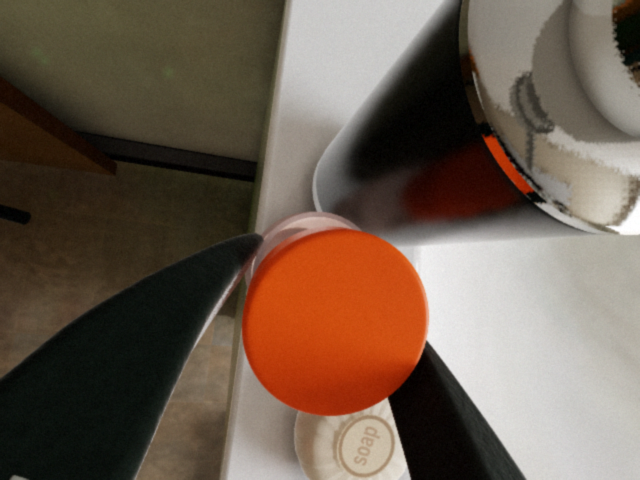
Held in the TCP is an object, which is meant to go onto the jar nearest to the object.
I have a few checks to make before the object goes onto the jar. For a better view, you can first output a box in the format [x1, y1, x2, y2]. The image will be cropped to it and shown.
[130, 120, 470, 460]
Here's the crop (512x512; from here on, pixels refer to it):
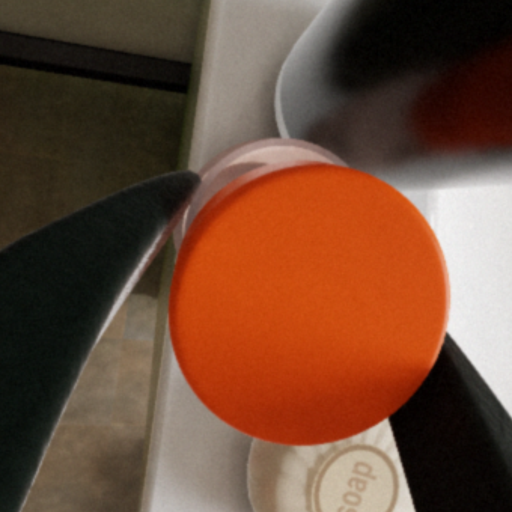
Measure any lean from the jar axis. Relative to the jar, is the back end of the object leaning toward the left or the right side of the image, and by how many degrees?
Toward the left side, 4 degrees
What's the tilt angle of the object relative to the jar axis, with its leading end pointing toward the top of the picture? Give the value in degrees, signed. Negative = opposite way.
8
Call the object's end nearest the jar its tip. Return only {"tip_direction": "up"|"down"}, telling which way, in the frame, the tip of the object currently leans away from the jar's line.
{"tip_direction": "up"}
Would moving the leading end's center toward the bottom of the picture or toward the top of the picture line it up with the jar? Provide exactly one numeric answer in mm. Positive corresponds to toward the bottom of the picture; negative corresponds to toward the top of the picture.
-9.5
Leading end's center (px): [299, 283]
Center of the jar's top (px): [284, 236]
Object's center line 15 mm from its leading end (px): [314, 306]
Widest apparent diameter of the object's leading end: 249 px
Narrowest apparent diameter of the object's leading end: 235 px
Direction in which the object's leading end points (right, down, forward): [-0.16, -0.09, 0.98]
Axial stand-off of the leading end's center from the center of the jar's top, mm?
Can't tell exactly from nearly end-on: probably 5 to 19 mm. A look from the side would help.
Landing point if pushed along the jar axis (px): [283, 273]
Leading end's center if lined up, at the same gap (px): [301, 240]
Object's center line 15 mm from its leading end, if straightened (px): [319, 295]
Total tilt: 9°
